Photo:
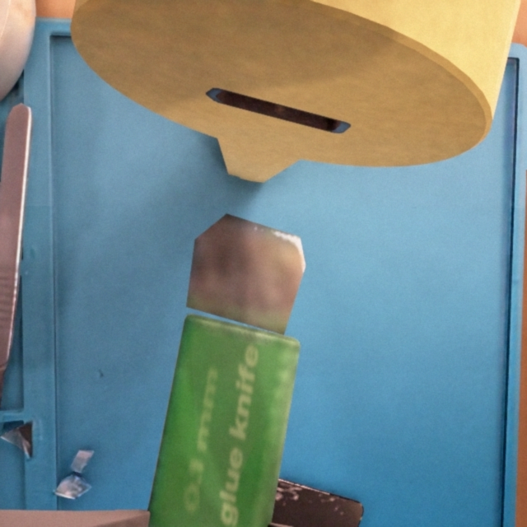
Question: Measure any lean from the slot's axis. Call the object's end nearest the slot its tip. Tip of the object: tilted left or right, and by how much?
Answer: Left by 2°
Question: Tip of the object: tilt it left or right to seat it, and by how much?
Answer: Right by 2°
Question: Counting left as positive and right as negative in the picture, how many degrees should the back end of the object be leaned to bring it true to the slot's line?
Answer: 2°
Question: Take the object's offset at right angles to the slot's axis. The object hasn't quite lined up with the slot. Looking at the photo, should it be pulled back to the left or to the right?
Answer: It should be pulled back to the left.
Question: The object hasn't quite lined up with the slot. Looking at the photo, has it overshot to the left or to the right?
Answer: It has overshot to the right.
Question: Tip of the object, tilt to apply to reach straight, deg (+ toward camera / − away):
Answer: 2°
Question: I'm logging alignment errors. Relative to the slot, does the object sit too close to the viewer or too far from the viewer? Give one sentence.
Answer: It sits too close to the viewer.
